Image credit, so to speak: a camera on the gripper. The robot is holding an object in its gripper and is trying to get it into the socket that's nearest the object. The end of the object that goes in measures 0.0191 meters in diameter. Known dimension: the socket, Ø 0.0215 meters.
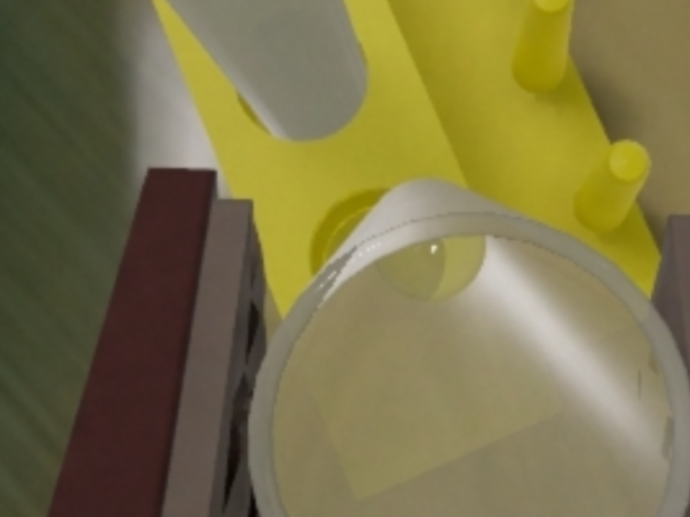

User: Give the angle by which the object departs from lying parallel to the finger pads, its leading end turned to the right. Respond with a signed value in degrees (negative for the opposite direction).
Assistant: 0
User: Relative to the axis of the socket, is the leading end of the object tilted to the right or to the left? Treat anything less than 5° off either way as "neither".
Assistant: neither
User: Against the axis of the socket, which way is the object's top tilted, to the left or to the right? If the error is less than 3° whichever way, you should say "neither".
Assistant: neither
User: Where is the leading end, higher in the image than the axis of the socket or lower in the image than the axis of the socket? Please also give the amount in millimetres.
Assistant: 2.3 mm higher
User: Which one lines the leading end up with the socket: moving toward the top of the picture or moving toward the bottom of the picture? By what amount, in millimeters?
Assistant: 2.3 mm down
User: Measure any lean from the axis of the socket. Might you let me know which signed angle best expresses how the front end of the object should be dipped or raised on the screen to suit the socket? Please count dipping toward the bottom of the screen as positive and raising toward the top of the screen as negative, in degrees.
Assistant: +8°
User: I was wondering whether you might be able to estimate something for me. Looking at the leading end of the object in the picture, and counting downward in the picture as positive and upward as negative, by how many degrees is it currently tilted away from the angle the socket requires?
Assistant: -8°
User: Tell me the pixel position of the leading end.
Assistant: (427, 239)
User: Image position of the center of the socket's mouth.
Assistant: (377, 256)
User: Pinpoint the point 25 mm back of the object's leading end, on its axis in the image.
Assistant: (429, 247)
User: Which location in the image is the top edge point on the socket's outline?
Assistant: (377, 187)
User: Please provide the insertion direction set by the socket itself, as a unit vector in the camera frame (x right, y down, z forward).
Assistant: [0.01, 0.20, 0.98]
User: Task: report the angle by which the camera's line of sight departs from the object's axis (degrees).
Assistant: 3
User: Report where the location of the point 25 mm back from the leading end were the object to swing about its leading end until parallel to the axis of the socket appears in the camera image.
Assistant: (422, 224)
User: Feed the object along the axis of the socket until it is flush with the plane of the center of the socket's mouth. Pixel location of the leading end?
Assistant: (428, 241)
